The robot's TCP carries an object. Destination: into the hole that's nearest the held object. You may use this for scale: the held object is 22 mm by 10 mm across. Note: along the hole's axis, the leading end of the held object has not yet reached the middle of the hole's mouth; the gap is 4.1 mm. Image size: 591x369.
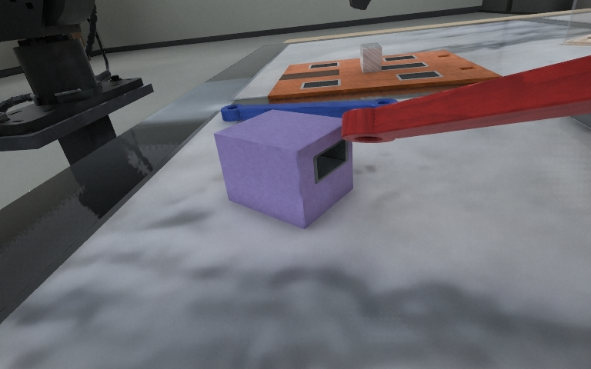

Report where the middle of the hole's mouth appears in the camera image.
(332, 159)

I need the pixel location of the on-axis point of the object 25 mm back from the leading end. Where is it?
(396, 121)

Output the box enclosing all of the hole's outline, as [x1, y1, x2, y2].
[316, 139, 345, 180]

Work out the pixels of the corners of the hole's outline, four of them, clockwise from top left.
(316, 157), (345, 139), (345, 160), (318, 180)

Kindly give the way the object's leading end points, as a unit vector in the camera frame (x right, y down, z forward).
[-0.56, -0.01, 0.83]

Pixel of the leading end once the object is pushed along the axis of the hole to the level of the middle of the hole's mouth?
(342, 129)

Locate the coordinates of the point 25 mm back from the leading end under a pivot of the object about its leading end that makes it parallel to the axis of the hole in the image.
(405, 138)

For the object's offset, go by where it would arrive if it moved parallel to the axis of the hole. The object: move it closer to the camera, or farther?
Closer

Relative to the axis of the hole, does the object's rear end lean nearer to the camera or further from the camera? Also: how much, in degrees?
19° nearer

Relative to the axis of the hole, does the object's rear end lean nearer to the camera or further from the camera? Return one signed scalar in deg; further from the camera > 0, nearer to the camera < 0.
-19

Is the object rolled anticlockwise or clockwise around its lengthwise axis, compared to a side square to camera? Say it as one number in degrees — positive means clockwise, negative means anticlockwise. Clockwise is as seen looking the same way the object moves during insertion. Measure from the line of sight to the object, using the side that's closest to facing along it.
16

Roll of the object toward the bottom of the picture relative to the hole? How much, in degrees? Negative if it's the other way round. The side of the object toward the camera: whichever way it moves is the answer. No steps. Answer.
-27

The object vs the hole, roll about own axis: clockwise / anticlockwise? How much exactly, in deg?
27° clockwise

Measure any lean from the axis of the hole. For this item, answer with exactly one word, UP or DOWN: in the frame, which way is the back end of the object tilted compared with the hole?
UP

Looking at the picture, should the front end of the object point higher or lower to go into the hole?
higher
